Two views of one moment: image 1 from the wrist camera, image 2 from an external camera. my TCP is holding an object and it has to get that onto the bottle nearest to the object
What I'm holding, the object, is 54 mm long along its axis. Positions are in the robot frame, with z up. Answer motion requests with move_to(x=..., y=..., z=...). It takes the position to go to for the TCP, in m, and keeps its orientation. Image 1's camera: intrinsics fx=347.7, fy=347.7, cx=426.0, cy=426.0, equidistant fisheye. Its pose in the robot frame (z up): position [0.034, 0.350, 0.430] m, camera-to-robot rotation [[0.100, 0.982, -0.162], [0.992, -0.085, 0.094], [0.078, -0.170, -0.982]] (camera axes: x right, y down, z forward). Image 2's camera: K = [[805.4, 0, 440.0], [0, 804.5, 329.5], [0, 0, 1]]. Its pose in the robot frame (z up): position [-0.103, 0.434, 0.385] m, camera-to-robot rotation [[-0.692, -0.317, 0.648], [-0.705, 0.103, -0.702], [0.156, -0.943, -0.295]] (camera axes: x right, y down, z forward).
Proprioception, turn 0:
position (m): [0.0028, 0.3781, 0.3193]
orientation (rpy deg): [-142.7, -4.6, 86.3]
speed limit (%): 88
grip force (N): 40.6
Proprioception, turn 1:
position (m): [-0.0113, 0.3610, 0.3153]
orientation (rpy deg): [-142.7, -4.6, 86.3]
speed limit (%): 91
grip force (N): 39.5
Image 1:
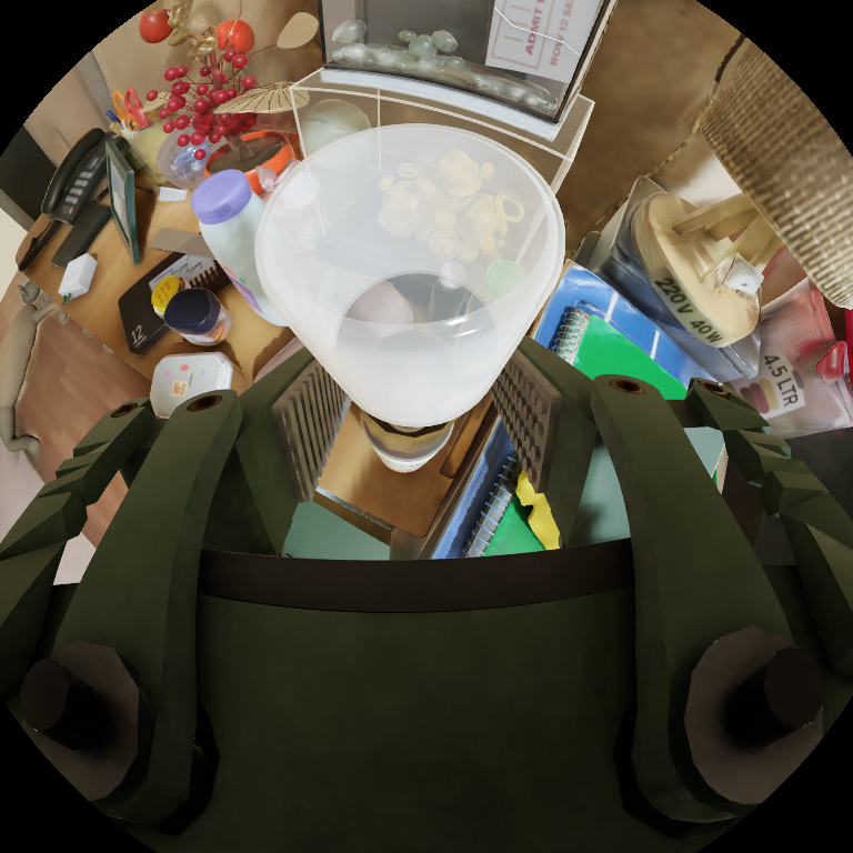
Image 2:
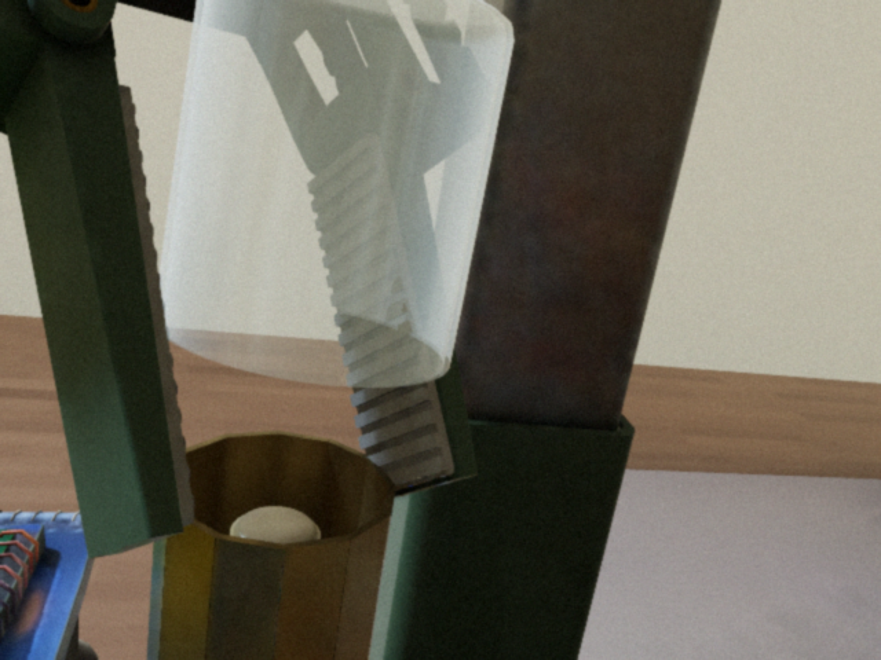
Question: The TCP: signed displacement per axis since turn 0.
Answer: [-0.0141, -0.0171, -0.0040]
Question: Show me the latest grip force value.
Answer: 39.5 N
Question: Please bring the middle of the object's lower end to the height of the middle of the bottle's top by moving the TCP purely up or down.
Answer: move_to(x=-0.0113, y=0.3610, z=0.2873)
